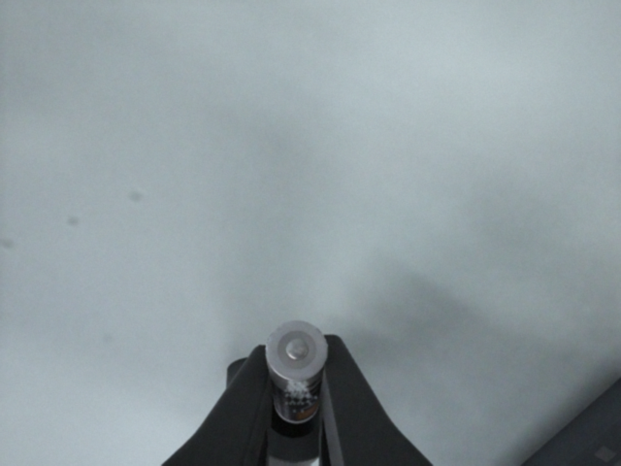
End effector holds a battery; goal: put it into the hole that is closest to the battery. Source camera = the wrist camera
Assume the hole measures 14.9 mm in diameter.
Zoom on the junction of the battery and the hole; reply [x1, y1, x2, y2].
[210, 296, 380, 466]
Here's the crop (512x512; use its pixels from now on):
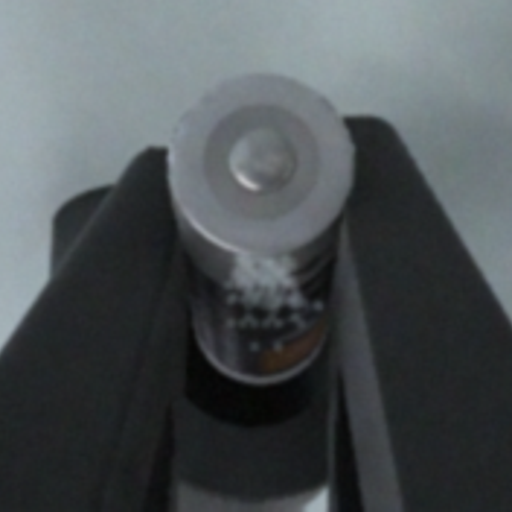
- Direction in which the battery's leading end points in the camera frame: [-0.02, 0.45, 0.89]
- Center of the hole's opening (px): [250, 327]
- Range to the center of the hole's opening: 14.3 cm
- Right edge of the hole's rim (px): [344, 332]
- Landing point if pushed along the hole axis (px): [254, 325]
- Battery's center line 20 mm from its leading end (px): [261, 256]
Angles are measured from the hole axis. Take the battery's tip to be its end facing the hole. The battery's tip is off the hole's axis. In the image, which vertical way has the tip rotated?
Up
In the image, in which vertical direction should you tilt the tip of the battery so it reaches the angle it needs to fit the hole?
Down
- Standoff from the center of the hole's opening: 3 mm
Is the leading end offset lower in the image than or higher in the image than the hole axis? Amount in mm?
0 mm
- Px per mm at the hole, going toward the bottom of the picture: 13.0
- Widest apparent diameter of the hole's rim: 197 px
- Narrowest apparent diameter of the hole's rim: 186 px
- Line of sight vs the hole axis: 19 deg
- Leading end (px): [261, 315]
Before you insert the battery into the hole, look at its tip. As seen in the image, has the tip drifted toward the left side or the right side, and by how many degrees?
The right side, 11 degrees
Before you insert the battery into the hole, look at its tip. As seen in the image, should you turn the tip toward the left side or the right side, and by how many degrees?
The left side, 11 degrees
